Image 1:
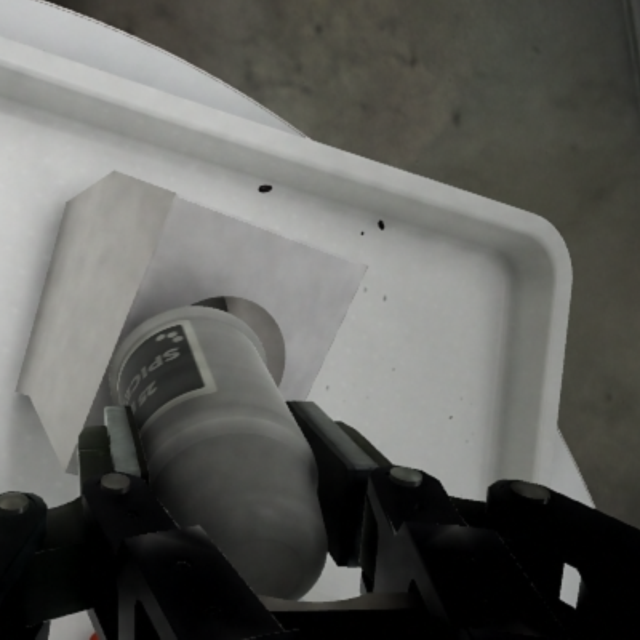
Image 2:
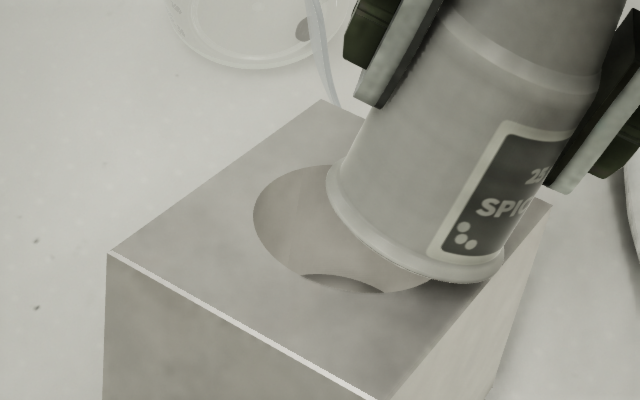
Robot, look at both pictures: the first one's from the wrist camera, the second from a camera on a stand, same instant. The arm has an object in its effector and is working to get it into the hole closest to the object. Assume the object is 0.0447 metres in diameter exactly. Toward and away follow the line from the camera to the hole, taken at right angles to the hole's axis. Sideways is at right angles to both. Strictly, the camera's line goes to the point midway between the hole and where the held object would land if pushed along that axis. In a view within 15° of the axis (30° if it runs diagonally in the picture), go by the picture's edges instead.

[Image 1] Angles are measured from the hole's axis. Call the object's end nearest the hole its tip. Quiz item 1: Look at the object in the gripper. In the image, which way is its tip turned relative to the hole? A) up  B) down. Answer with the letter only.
A
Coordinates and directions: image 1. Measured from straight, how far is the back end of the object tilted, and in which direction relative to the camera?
6°, toward the camera
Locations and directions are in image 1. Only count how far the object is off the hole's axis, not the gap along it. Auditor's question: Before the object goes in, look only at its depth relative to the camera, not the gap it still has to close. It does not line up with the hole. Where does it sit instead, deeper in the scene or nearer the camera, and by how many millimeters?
Nearer the camera, 12.3 mm
